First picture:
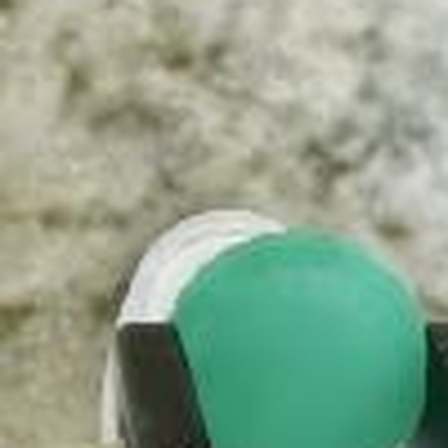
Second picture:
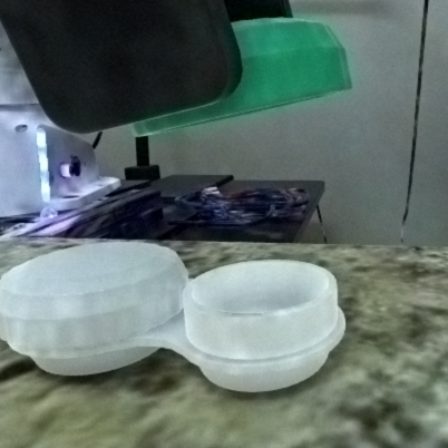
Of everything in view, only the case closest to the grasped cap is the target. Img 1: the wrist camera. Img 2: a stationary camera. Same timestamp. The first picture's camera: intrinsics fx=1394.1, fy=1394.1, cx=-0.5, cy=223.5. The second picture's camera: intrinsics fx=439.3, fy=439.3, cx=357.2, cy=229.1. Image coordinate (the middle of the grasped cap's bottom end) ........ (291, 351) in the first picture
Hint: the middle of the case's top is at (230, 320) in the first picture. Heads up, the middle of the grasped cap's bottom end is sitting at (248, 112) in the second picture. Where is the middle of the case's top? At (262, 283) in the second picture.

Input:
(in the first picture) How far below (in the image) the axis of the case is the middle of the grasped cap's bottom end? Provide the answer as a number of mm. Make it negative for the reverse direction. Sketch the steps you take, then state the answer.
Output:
Leading end at (291, 351), case at (230, 320)
Gap along the axis ≈ 29.8 mm
Pushed straight on, it lands at (276, 310)
Its miss has a component of 10.8 px up in the image
Scale that way ≈ 6.89 px/mm
Offset = 10.8 / 6.89 = 1.6 mm
=> -1.6

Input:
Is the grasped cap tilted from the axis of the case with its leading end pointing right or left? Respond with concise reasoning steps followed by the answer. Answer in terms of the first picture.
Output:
Leading end at (291, 351)
10 mm back along its center line: (302, 386)
If it were straight, that would be at (298, 368)
The difference has a component of 5.0 px right
At about 8.87 px/mm, that's 5.0 / 8.87 = 0.6 mm
Its back end leans asin(0.6 / 10) = 3° that way, so its leading end points left
=> Left

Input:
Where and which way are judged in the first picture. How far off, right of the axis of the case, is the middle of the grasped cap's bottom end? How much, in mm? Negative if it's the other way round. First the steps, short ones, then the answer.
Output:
Leading end at (291, 351), case at (230, 320)
Gap along the axis ≈ 29.8 mm
Pushed straight on, it lands at (276, 310)
Its miss has a component of 45.2 px right
Scale that way ≈ 7.09 px/mm
Offset = 45.2 / 7.09 = 6.4 mm
=> 6.4

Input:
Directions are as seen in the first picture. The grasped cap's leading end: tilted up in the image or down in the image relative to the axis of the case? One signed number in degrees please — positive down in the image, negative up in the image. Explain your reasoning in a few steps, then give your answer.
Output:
Leading end at (291, 351)
10 mm back along its center line: (302, 386)
If it were straight, that would be at (298, 368)
The difference has a component of 18.0 px down in the image
At about 8.55 px/mm, that's 18.0 / 8.55 = 2.1 mm
Its back end leans asin(2.1 / 10) = 12° that way, so its leading end points up in the image
=> -12
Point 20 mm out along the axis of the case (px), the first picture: (235, 347)
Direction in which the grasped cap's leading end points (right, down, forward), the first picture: [0.07, -0.31, 0.95]
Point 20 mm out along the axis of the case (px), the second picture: (256, 172)
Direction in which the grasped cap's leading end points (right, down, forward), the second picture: [0.21, 0.94, 0.29]
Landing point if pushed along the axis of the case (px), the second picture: (259, 298)
